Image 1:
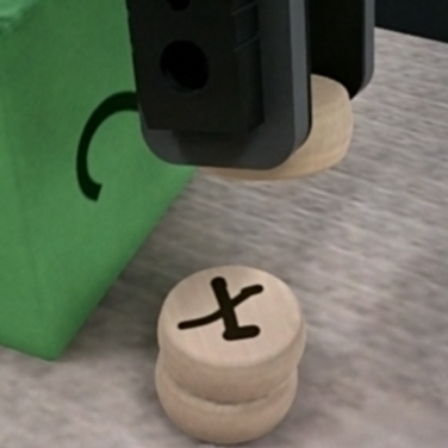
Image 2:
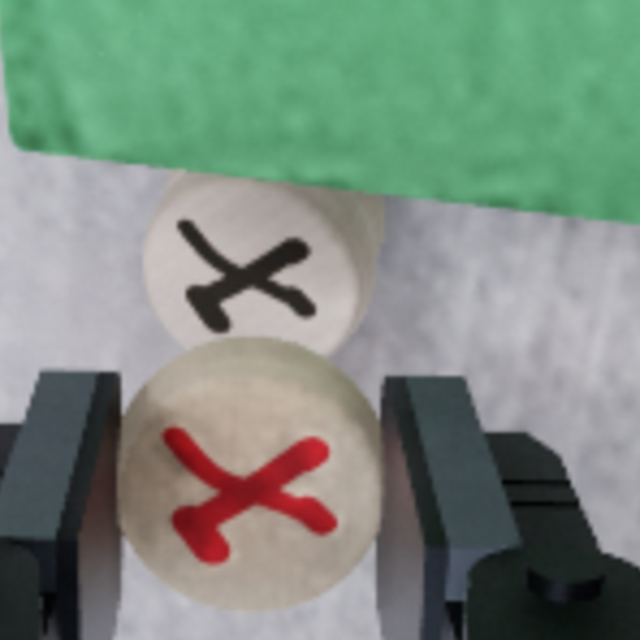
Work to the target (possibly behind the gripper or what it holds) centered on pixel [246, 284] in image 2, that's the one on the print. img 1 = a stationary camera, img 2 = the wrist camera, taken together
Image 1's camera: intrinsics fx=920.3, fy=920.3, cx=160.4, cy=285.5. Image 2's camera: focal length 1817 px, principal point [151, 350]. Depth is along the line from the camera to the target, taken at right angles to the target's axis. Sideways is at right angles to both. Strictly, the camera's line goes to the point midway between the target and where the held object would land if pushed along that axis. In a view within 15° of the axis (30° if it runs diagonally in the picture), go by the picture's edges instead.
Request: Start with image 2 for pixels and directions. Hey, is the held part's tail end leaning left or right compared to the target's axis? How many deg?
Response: Right, 10.1 degrees

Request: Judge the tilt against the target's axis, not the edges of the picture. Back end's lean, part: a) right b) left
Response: a

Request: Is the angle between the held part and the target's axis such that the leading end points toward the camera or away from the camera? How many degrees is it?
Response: Away, 13.8 degrees

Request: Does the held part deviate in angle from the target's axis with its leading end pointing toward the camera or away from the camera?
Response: Away
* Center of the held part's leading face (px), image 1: [267, 156]
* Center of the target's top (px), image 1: [231, 309]
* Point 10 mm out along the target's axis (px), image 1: [231, 265]
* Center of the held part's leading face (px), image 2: [250, 450]
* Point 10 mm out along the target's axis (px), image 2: [219, 329]
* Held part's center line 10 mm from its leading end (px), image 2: [249, 499]
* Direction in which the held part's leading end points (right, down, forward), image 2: [0.06, -0.37, 0.93]
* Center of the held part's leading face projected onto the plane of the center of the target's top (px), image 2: [318, 315]
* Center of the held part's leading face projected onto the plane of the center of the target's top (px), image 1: [263, 284]

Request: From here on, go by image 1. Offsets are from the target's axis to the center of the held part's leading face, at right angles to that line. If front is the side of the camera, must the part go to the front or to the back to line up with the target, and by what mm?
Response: To the front, 6.1 mm.

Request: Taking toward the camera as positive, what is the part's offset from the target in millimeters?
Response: -6.1 mm
